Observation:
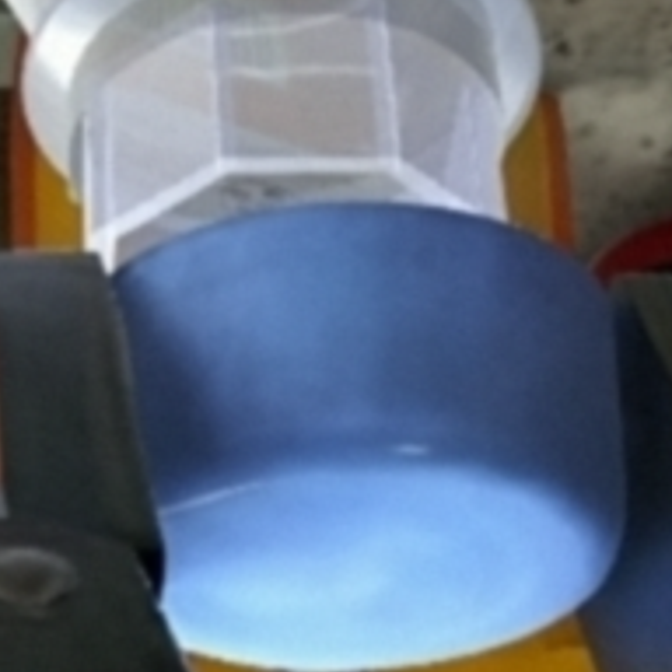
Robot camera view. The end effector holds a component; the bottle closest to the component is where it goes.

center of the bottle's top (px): [292, 284]
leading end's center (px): [336, 341]
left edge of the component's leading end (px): [67, 357]
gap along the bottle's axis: 6 mm
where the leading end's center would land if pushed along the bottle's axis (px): [329, 262]
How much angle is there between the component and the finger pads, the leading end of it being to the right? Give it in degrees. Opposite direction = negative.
0
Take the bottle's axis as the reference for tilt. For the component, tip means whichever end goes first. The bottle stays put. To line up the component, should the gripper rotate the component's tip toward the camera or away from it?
Rotate the tip 5° away from the camera.
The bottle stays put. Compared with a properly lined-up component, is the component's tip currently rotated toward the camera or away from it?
The tip is rotated 5° toward the camera.
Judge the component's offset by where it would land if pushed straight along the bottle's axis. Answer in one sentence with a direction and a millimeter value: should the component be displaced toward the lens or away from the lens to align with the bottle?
It should be displaced 2 mm away from the lens.
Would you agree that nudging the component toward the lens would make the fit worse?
Yes
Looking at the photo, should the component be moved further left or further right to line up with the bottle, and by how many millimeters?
Further left, 2 mm
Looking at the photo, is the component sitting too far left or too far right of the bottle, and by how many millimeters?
Too far right, 2 mm
